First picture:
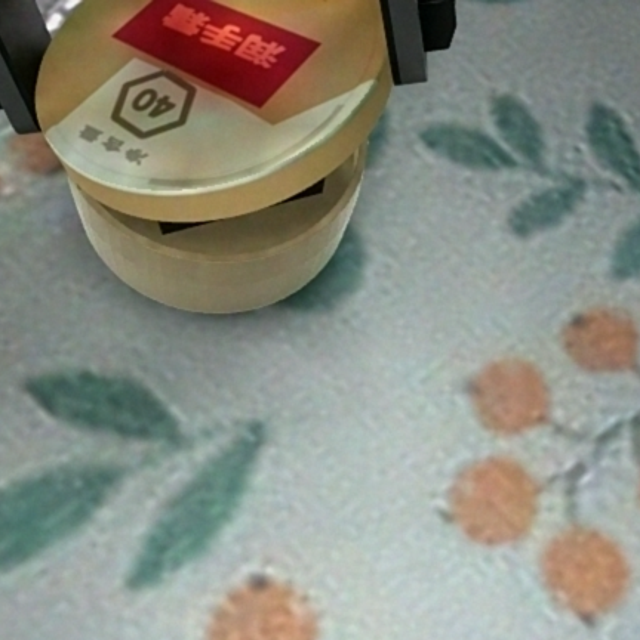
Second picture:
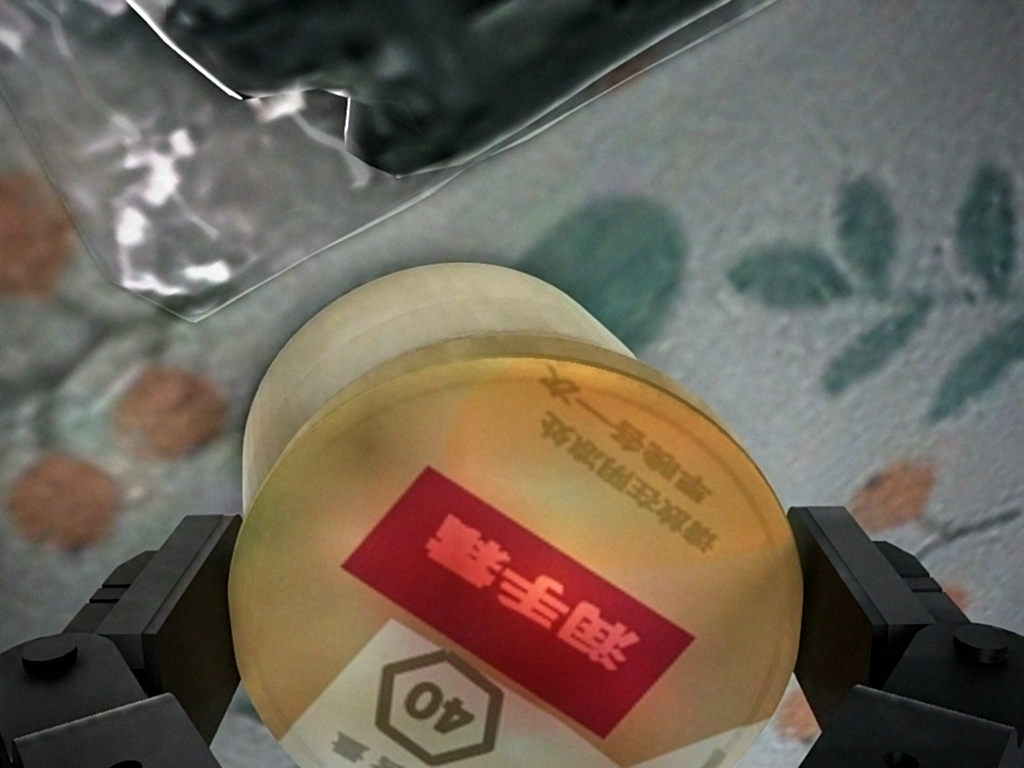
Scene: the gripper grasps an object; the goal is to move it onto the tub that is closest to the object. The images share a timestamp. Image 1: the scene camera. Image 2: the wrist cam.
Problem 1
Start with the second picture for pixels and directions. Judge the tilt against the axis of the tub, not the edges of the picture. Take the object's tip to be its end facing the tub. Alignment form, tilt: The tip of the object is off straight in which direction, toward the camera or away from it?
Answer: The tip is off straight by 14.5° away from the camera.
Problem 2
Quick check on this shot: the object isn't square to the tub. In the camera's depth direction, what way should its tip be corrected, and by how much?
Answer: Toward the camera, 14.5°
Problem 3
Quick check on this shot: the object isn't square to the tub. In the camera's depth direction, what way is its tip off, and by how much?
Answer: Away from the camera, 14.5°
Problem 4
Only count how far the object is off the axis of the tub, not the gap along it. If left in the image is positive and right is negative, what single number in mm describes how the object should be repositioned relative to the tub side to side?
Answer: +0.9 mm
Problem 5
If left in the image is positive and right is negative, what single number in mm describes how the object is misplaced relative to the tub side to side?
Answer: -0.9 mm
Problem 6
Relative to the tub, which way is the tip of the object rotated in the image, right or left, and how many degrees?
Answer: Right, 13.0 degrees
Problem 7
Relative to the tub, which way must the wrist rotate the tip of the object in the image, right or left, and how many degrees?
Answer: Left, 13.0 degrees
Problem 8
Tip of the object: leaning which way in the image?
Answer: Right
